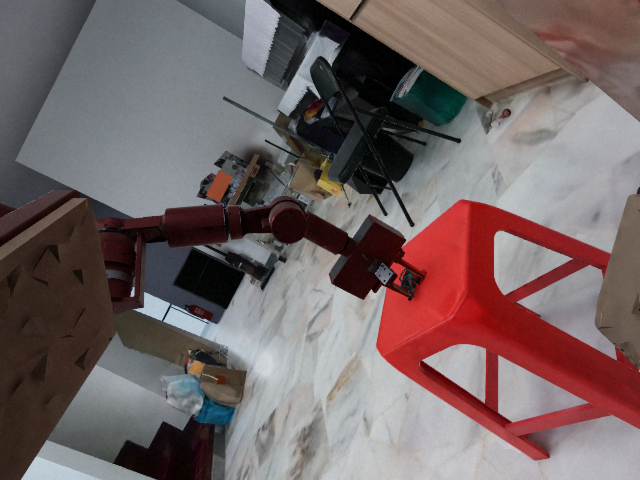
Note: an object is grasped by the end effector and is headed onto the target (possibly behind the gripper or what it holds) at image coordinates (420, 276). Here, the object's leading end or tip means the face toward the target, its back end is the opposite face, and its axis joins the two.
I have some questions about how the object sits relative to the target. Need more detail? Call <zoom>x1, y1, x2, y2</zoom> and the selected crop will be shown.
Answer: <zoom>250, 140, 590, 480</zoom>
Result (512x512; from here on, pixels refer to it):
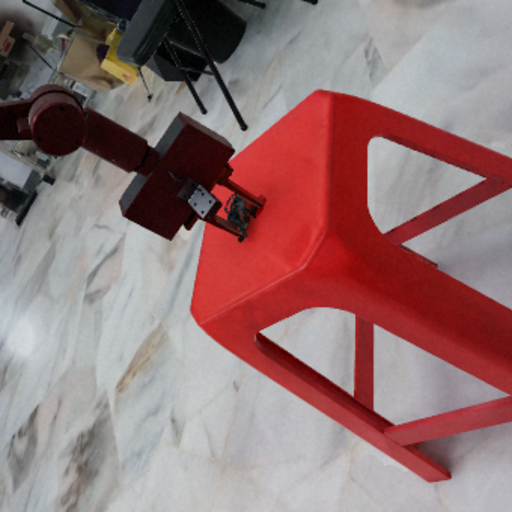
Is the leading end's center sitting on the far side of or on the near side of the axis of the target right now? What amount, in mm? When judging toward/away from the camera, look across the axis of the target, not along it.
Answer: Hard to tell from this view: probably between 0 mm and 18 mm to the far side. A closer look or another angle would help.
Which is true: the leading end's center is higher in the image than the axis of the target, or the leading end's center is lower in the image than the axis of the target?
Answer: Lower
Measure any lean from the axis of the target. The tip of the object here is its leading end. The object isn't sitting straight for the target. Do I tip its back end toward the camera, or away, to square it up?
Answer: Away
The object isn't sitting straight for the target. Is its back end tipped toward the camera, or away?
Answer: Toward
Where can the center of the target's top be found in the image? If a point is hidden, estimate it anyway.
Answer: (257, 206)
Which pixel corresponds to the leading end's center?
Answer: (243, 213)
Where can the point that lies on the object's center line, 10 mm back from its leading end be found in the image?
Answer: (237, 210)
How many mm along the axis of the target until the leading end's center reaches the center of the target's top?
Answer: 6 mm
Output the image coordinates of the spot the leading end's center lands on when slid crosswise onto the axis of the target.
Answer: (253, 204)
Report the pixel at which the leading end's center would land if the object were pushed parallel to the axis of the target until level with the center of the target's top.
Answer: (247, 215)
